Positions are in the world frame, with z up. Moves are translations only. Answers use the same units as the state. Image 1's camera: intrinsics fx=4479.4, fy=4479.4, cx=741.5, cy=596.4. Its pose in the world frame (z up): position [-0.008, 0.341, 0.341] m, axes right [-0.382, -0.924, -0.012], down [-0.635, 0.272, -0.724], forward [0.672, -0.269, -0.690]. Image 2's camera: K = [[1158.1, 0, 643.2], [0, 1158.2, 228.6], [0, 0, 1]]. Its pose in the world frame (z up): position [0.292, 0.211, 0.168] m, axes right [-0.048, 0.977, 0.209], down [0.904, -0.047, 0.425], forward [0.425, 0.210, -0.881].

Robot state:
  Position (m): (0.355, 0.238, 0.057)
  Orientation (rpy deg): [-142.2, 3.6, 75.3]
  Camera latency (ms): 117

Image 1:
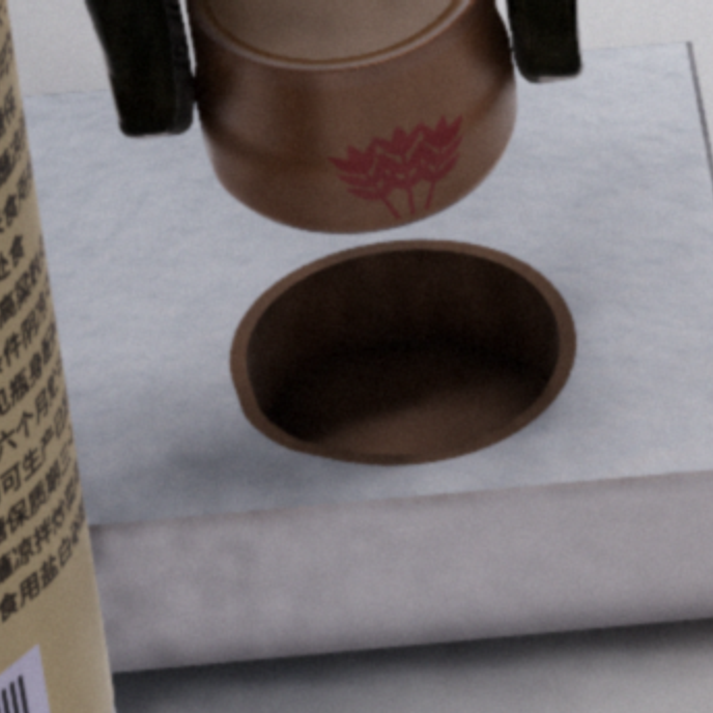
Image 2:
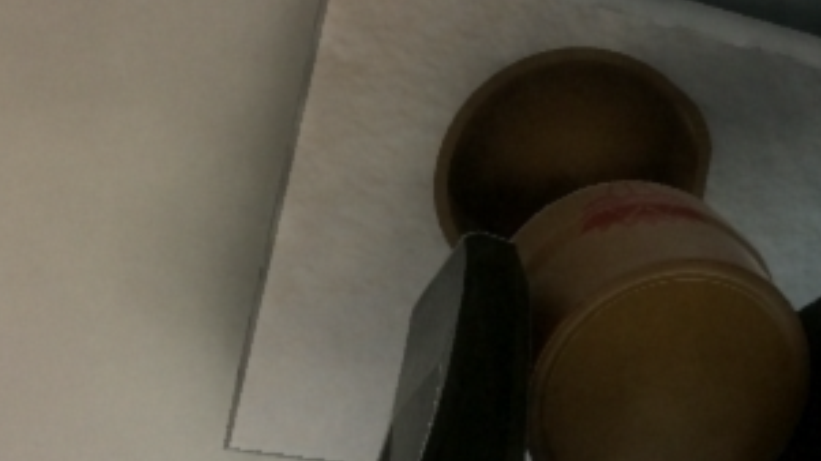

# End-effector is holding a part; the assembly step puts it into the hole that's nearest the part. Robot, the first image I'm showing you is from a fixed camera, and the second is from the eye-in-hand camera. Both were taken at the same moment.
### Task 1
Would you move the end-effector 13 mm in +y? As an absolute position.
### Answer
(0.355, 0.251, 0.057)

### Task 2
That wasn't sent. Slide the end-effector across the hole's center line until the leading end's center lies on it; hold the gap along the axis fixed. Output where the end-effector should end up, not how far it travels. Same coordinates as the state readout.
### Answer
(0.350, 0.237, 0.057)
